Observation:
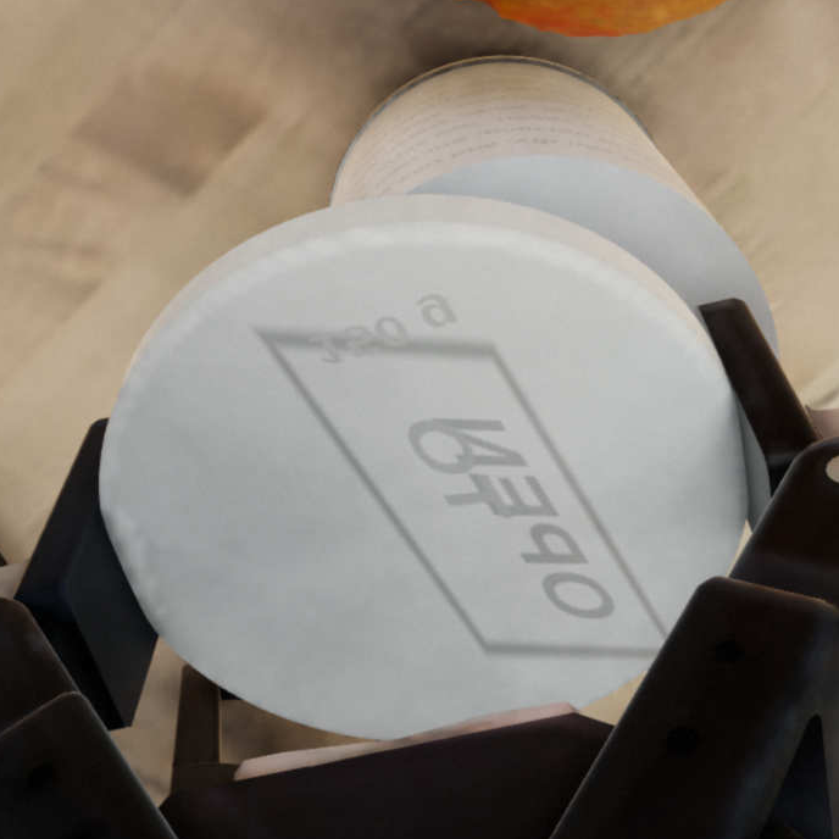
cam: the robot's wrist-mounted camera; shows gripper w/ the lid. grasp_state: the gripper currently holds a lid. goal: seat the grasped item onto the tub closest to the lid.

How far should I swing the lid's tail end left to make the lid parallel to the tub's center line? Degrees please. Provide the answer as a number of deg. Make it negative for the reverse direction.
-1

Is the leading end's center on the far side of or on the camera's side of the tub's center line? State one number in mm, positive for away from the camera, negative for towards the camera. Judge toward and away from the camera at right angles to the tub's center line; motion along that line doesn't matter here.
-1.9

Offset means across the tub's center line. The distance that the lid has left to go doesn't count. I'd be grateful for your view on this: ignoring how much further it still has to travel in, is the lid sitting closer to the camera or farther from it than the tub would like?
closer

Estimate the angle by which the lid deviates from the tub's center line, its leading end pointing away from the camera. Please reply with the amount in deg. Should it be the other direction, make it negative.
-9

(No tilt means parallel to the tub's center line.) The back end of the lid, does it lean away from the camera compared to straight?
Yes

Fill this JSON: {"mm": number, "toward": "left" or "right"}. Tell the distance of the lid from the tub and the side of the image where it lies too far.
{"mm": 15.9, "toward": "left"}

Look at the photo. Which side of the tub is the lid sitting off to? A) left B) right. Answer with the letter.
A

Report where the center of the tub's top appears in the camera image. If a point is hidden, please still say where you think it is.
[538, 393]

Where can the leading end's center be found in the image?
[430, 474]

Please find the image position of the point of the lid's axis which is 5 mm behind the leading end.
[429, 499]

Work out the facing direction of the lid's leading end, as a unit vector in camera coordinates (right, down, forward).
[-0.06, -0.44, 0.90]

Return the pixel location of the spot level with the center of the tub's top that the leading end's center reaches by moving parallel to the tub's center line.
[431, 392]

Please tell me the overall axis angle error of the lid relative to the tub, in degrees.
9 deg
